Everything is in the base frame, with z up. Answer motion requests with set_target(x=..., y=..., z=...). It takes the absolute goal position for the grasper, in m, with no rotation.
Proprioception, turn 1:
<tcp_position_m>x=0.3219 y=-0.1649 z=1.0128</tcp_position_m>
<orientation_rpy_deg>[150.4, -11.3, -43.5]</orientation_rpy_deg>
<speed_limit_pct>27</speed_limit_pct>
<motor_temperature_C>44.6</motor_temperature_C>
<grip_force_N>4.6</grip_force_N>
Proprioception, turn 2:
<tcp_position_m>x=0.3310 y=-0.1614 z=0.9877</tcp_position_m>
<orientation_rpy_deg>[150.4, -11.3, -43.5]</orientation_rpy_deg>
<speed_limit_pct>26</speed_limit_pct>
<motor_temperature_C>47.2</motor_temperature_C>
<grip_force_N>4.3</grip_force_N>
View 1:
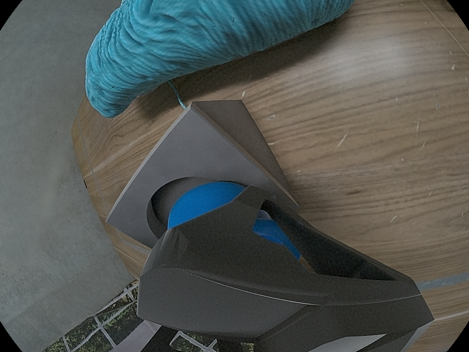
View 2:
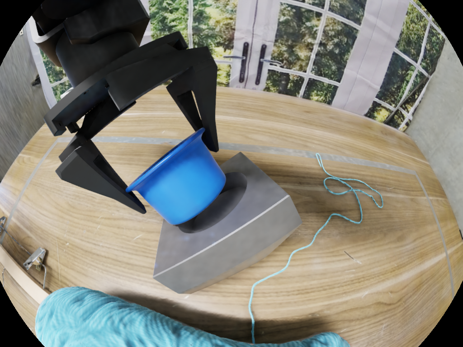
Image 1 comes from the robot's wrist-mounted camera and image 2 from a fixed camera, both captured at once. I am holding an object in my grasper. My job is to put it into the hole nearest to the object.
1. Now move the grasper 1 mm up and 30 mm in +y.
set_target(x=0.3310, y=-0.1314, z=0.9887)
